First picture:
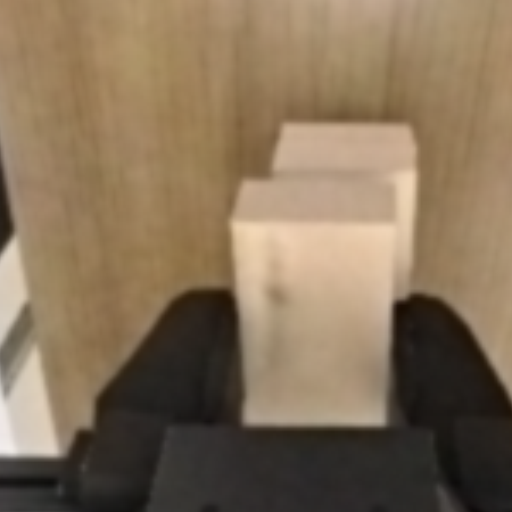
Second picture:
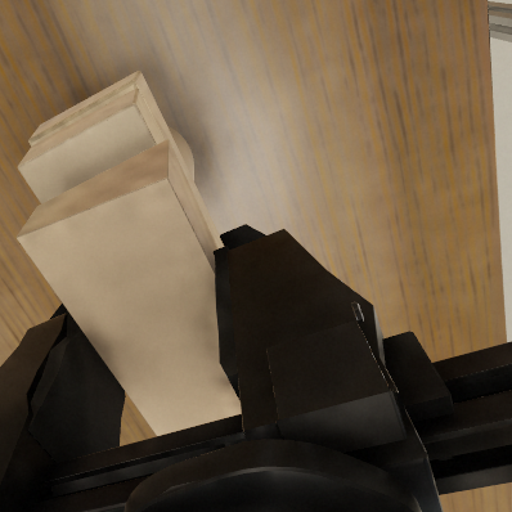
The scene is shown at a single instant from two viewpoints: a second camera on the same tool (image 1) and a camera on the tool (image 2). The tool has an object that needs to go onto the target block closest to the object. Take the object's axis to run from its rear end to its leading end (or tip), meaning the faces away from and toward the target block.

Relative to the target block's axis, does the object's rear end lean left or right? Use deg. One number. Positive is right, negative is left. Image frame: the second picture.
0
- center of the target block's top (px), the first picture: (343, 292)
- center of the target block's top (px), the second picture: (139, 251)
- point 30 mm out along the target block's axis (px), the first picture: (344, 383)
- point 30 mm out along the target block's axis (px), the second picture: (126, 325)
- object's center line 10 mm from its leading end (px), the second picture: (167, 325)

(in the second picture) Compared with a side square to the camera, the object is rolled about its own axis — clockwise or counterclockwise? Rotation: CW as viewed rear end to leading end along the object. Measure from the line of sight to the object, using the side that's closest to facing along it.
counterclockwise

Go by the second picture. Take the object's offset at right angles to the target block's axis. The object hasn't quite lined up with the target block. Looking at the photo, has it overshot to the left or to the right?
It has overshot to the right.
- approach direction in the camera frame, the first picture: [0.00, -0.55, 0.83]
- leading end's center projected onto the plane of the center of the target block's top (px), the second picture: (170, 263)
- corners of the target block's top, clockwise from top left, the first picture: (269, 169), (418, 169), (405, 394), (282, 394)
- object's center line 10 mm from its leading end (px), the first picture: (316, 344)
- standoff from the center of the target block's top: 16 mm
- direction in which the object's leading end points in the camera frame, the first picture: [0.00, -0.56, 0.83]
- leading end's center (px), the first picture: (318, 312)
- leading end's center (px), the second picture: (168, 298)
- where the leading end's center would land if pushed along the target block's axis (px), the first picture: (319, 270)

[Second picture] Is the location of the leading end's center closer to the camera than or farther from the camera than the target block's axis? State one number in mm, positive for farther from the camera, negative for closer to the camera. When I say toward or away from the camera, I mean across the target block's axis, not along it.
2

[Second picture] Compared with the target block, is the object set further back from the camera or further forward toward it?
Further back
